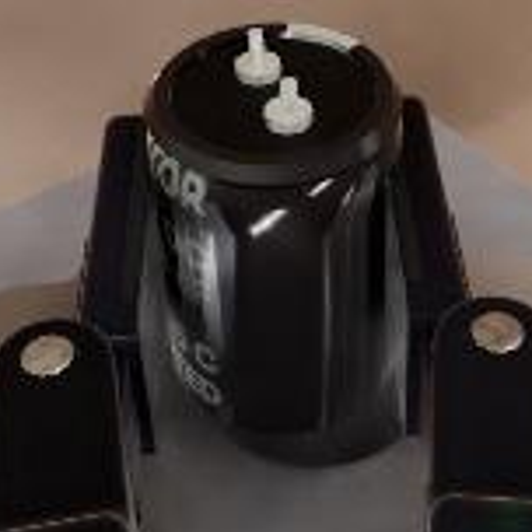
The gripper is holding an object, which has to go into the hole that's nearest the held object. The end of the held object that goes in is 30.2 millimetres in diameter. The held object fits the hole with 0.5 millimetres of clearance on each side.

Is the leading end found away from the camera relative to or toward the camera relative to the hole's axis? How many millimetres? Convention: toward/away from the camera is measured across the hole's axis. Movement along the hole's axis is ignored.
2.1 mm away

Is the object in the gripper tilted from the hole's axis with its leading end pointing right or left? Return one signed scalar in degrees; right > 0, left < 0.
+1

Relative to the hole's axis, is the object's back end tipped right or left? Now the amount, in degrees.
1° left

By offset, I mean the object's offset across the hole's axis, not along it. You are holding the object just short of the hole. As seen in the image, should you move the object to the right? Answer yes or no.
Yes

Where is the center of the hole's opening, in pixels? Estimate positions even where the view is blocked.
(314, 372)

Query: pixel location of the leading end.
(284, 348)

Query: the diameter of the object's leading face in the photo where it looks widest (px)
221

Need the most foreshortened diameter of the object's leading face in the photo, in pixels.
169

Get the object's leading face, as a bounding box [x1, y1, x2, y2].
[174, 269, 395, 439]

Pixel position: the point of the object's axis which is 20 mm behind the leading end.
(280, 240)

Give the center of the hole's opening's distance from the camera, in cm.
17.3 cm

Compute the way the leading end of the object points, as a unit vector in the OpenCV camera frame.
[0.02, 0.82, 0.58]

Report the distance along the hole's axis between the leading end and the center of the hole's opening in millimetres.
2.6 mm

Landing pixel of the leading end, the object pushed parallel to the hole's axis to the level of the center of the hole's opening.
(285, 361)
